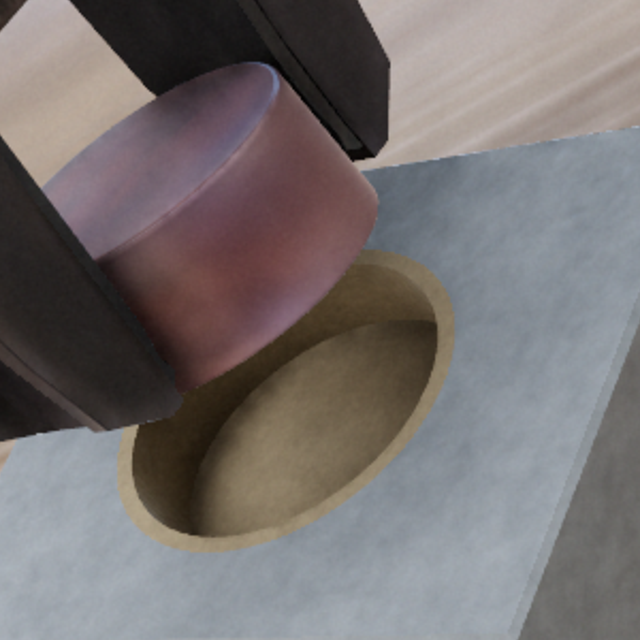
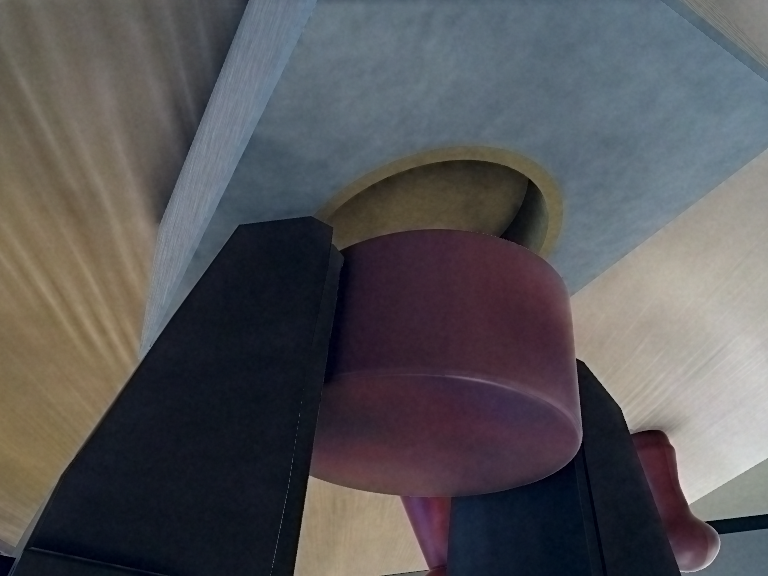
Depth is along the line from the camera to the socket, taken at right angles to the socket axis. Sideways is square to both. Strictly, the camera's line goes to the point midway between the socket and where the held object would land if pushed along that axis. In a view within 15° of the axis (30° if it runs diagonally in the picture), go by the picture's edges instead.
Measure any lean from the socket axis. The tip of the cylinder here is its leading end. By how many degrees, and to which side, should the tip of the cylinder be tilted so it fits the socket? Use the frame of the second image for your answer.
13.8° to the left

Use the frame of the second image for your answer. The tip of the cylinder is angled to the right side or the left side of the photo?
It is angled to the right side.

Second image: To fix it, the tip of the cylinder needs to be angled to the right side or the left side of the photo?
It needs to be angled to the left side.

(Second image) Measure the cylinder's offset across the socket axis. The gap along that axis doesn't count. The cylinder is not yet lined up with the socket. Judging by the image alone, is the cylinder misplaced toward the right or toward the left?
Toward the left

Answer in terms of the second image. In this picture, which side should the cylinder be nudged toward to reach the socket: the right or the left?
It should be nudged toward the right.

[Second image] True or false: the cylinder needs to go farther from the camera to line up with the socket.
True

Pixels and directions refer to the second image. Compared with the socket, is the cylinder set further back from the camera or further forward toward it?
Further forward
